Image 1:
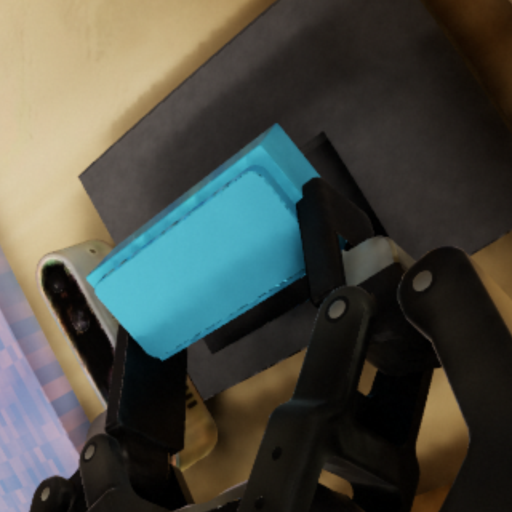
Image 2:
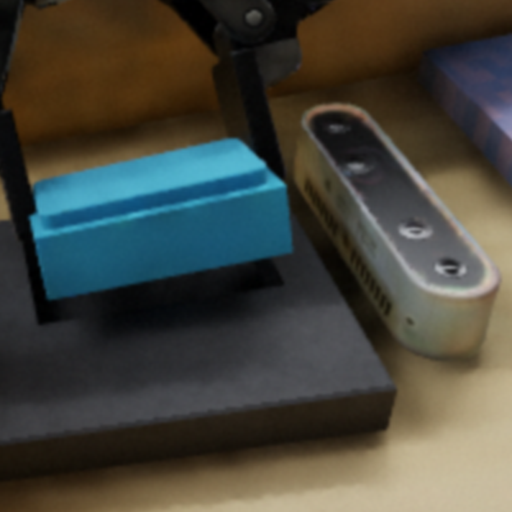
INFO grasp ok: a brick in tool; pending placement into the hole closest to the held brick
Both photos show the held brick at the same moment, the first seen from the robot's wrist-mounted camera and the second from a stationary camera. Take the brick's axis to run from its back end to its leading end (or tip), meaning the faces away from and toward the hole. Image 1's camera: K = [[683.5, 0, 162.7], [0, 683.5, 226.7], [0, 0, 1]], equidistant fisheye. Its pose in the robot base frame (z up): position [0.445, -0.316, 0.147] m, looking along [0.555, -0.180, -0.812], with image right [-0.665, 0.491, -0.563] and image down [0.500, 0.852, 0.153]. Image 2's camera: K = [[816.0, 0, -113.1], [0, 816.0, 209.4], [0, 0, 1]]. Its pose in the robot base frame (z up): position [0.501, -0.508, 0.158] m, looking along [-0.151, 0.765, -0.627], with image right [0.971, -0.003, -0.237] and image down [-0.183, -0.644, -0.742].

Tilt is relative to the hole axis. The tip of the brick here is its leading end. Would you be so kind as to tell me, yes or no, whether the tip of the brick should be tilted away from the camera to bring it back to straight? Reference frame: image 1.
No
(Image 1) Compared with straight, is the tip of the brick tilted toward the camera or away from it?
The tip is tilted 6° away from the camera.
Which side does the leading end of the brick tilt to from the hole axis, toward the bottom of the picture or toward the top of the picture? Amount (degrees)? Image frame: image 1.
18 degrees up
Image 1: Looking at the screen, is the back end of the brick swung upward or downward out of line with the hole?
downward
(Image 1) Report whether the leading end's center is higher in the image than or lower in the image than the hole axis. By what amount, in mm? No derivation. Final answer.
8 mm higher
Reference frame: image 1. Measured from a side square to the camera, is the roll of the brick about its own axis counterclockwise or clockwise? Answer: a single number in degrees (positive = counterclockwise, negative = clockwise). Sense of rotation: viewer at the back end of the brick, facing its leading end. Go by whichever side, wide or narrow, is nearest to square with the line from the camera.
-19
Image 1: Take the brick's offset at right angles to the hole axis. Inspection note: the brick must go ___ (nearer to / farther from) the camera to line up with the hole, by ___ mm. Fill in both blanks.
Nearer to, 3 mm
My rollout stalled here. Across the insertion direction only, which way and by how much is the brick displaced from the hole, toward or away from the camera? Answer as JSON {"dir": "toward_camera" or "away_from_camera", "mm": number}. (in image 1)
{"dir": "away_from_camera", "mm": 3}
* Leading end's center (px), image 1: [225, 234]
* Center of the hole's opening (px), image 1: [264, 251]
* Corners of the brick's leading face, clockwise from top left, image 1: [113, 248], [276, 122], [353, 218], [182, 327]
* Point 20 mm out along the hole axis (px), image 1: [231, 265]
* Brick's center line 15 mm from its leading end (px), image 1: [209, 258]
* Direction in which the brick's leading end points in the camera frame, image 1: [0.35, -0.40, 0.85]
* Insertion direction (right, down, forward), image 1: [0.56, -0.15, 0.81]
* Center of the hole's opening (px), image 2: [143, 260]
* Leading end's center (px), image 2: [154, 252]
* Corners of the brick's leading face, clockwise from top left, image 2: [37, 251], [252, 207], [293, 252], [48, 300]
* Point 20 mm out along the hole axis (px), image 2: [140, 211]
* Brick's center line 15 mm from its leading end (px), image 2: [146, 204]
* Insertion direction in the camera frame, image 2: [0.24, 0.74, 0.63]
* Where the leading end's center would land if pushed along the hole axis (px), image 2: [155, 280]
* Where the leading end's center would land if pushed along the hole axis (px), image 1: [245, 227]
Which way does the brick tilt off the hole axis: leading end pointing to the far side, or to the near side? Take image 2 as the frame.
Near side
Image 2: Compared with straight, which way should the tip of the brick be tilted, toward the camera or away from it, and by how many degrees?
Away from the camera, 18°
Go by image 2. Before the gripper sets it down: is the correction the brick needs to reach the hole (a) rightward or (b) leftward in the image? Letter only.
b
